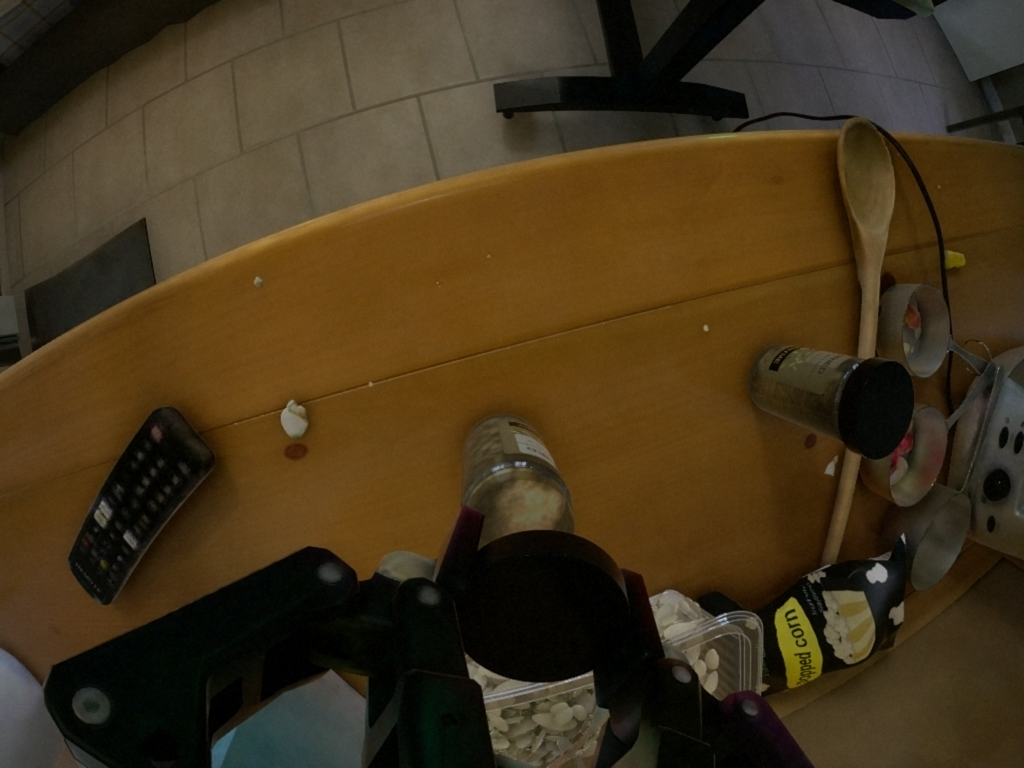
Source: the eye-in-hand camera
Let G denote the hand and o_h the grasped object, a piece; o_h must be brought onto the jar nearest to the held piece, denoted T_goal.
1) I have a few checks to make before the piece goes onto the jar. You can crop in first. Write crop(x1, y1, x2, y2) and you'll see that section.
crop(400, 400, 670, 670)
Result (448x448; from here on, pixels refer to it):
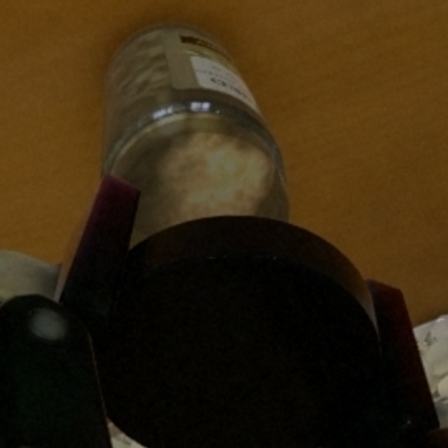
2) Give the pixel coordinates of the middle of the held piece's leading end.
(233, 331)
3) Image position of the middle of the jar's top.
(200, 217)
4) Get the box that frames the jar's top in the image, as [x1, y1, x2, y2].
[109, 133, 289, 292]
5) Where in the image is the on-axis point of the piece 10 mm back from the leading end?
(232, 373)
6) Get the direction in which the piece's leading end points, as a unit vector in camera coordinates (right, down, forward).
[0.07, -0.22, 0.97]
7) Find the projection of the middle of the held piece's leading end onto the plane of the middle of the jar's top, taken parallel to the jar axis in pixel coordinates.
(206, 222)
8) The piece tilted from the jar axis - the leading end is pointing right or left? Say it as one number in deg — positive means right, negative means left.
9.4
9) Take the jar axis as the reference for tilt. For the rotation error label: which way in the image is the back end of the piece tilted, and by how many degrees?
Left, 9.4°
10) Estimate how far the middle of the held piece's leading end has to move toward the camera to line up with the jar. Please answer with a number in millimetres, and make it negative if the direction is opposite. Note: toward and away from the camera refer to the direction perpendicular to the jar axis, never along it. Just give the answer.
1.5
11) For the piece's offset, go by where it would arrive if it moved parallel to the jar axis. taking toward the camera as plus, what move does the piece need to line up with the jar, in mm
+1.5 mm
